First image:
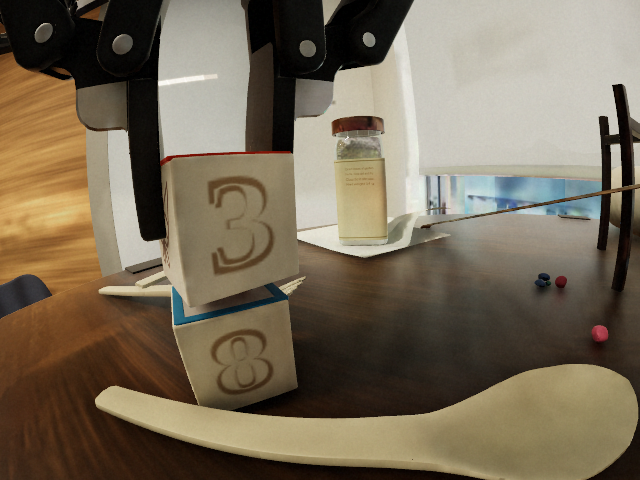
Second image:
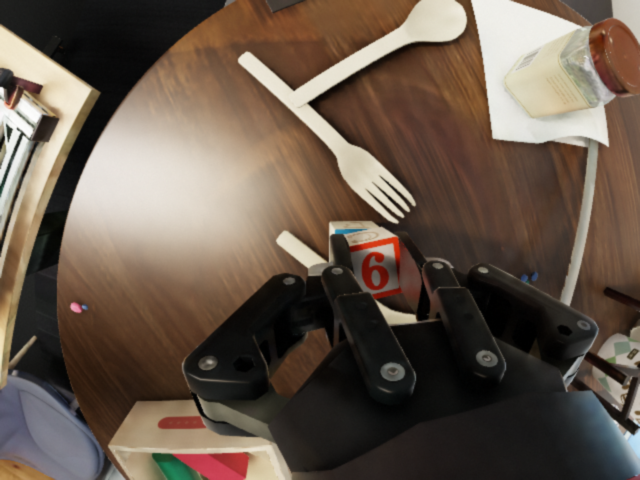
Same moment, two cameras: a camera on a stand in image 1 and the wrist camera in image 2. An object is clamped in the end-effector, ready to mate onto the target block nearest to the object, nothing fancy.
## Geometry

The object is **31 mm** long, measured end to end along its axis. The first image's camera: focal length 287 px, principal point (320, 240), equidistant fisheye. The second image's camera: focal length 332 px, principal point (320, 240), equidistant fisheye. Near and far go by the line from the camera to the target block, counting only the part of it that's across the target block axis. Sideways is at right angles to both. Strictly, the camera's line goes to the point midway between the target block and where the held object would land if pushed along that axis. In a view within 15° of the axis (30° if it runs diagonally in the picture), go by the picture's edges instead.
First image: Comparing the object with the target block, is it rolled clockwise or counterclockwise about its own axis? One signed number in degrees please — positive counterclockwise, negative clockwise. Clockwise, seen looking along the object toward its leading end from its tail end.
11
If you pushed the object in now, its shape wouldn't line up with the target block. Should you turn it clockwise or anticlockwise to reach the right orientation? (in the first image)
Turn it clockwise.
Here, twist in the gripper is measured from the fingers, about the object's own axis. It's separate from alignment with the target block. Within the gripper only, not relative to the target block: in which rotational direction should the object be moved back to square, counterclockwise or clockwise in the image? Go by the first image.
Clockwise
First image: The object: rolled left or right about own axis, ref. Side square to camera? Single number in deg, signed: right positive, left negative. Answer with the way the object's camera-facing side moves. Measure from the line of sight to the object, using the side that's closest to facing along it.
19
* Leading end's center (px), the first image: (225, 275)
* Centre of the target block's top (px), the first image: (222, 291)
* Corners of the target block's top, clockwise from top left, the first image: (169, 286), (256, 268), (291, 295), (171, 324)
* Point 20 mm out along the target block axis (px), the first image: (210, 218)
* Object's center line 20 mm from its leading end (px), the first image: (214, 199)
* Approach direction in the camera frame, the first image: [0.07, 0.97, 0.21]
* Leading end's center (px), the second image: (362, 256)
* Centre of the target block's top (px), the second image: (358, 252)
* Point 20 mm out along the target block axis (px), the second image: (364, 261)
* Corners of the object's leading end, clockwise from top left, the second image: (333, 236), (382, 226), (389, 274), (342, 285)
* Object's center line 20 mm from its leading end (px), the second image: (368, 265)
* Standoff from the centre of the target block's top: 4.5 mm
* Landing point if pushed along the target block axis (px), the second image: (361, 254)
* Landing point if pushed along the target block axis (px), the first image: (227, 291)
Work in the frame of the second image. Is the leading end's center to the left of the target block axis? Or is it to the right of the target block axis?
Right
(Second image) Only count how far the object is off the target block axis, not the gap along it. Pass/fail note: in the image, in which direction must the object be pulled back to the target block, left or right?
Left
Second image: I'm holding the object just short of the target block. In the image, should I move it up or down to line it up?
up
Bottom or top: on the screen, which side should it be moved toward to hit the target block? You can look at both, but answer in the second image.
top
